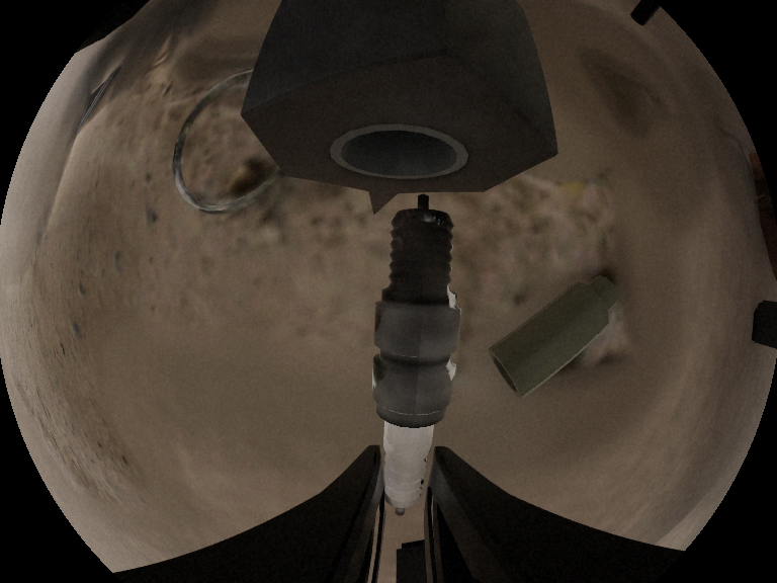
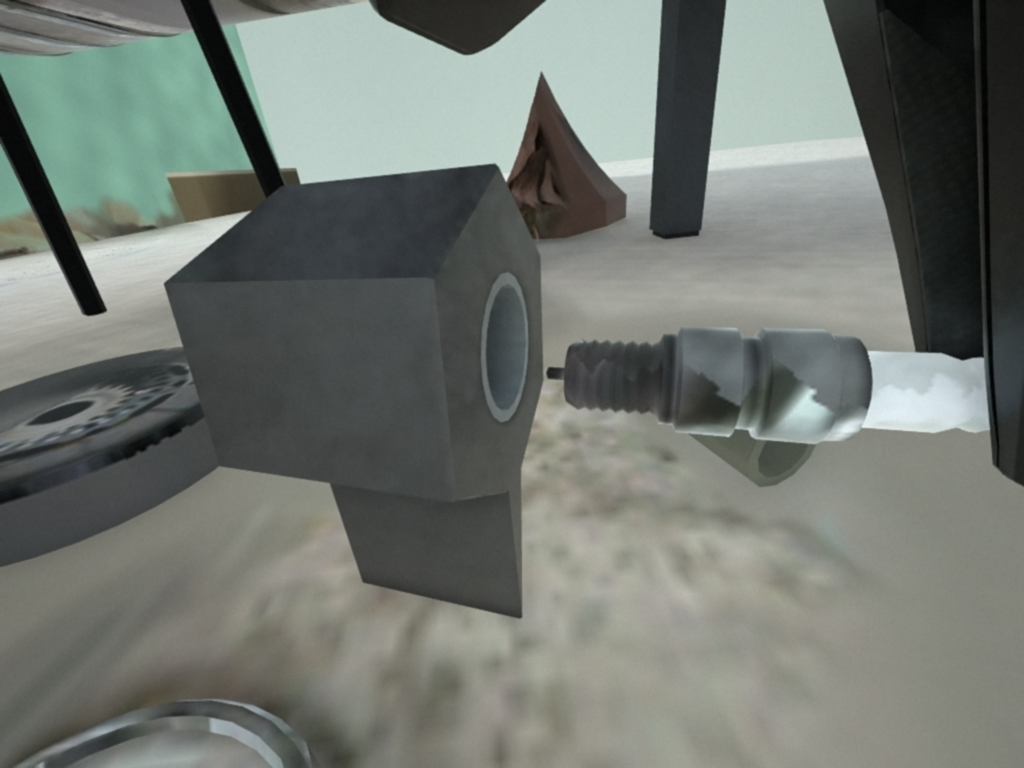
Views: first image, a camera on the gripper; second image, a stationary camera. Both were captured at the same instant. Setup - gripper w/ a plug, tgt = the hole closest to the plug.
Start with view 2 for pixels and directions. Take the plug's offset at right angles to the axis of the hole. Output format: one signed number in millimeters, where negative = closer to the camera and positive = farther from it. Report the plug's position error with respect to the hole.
8
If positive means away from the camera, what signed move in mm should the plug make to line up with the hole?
-8 mm
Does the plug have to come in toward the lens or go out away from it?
in
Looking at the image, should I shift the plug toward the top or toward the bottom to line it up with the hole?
Shift it toward the top of the image.
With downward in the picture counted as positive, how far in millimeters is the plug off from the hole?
+4 mm
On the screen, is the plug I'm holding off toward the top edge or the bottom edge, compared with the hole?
bottom
